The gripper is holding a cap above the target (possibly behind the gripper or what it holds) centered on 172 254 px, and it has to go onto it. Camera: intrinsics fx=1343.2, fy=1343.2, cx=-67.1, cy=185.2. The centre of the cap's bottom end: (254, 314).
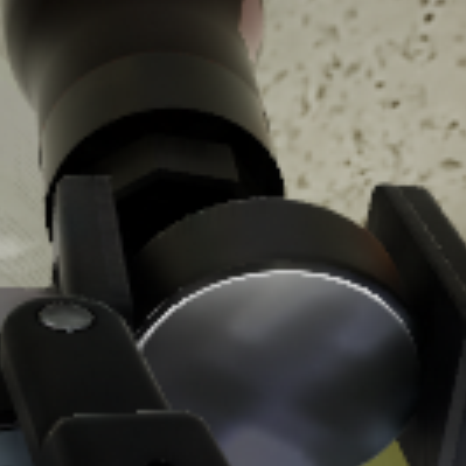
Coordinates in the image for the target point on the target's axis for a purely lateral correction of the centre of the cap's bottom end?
(190, 363)
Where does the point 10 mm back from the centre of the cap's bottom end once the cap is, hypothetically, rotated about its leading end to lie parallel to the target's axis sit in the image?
(268, 373)
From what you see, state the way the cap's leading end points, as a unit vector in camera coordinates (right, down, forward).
[0.06, -0.53, 0.85]
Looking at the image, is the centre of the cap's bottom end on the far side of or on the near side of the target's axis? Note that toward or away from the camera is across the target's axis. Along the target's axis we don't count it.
near side
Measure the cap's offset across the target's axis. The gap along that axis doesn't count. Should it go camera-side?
No.
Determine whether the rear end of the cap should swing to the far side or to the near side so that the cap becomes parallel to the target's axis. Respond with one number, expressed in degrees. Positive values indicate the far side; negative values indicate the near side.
1.6
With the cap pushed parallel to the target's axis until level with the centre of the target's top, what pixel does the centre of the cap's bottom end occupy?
(228, 208)
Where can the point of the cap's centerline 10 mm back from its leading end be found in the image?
(268, 371)
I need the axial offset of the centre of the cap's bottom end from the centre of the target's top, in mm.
21.5
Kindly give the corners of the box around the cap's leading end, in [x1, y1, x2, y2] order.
[109, 193, 401, 423]
